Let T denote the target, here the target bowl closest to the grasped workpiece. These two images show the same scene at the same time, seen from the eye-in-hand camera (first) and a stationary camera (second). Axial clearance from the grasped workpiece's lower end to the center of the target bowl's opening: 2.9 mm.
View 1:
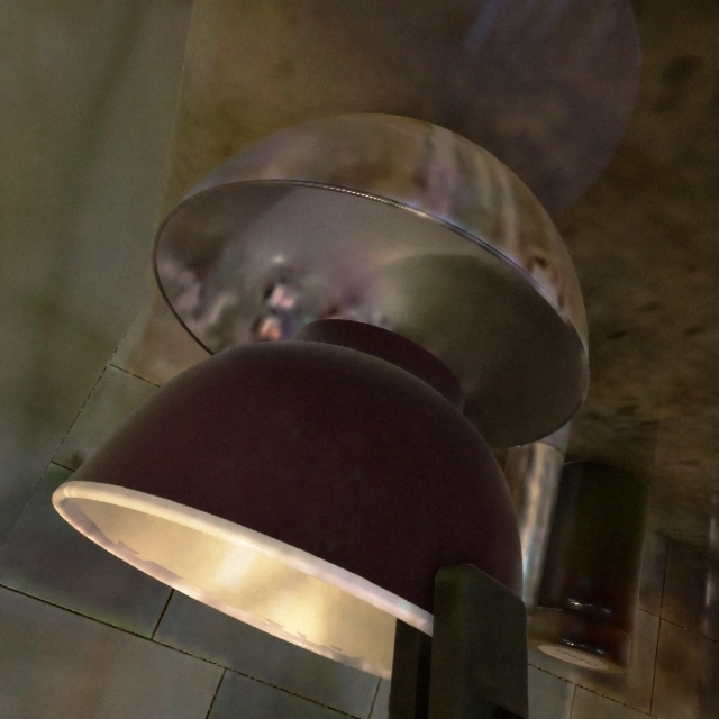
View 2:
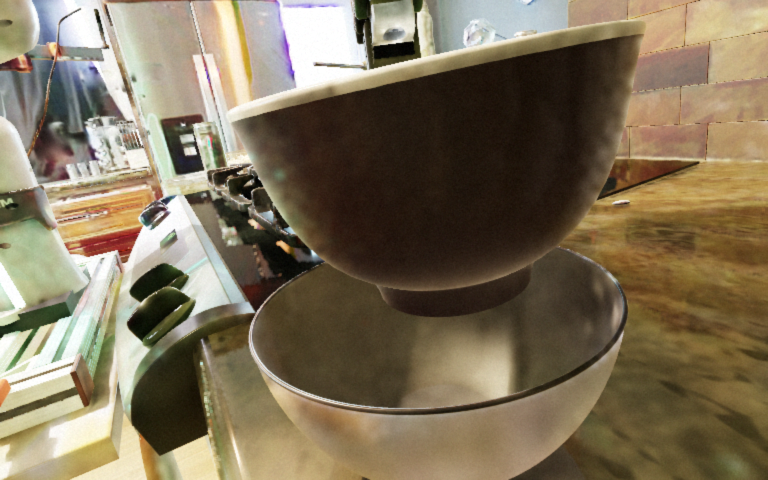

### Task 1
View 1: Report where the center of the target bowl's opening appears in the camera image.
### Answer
(358, 348)
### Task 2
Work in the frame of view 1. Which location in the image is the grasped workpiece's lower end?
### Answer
(375, 376)
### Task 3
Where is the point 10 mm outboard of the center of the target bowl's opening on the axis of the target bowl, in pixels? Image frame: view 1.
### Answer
(347, 379)
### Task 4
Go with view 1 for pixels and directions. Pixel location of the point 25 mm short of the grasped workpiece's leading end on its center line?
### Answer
(343, 453)
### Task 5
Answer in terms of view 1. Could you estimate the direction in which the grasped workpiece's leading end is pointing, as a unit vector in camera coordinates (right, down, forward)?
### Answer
[0.35, -0.80, 0.48]
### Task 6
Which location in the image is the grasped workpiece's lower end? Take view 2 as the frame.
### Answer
(453, 278)
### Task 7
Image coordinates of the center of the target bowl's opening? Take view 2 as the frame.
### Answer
(426, 289)
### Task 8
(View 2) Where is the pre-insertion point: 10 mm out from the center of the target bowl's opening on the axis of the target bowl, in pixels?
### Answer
(423, 263)
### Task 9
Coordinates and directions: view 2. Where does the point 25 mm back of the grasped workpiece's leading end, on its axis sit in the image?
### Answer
(442, 210)
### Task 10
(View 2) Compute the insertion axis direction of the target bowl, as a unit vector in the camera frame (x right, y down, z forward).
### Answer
[0.14, 0.94, 0.30]
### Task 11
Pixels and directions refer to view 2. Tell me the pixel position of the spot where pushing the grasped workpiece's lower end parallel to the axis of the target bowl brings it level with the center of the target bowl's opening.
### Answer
(454, 286)
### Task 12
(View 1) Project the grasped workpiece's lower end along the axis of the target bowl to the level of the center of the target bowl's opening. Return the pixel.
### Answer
(378, 367)
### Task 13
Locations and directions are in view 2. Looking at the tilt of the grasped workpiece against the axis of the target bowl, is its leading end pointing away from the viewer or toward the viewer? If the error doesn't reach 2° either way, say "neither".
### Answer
neither
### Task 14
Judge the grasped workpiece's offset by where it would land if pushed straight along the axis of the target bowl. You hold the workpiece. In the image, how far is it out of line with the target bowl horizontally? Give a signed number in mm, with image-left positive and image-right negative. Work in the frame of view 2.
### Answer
-9.8 mm
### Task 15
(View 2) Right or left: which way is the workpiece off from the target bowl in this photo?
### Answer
It's off to the right.
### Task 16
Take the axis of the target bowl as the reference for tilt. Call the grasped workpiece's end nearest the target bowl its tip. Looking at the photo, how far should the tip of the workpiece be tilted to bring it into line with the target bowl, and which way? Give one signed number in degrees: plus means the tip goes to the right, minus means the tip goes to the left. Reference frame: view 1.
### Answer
-3.0°
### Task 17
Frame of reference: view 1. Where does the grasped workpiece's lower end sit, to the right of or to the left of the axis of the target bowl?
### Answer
Right
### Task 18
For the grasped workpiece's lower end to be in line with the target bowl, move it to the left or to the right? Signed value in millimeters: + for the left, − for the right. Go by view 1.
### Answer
7.1
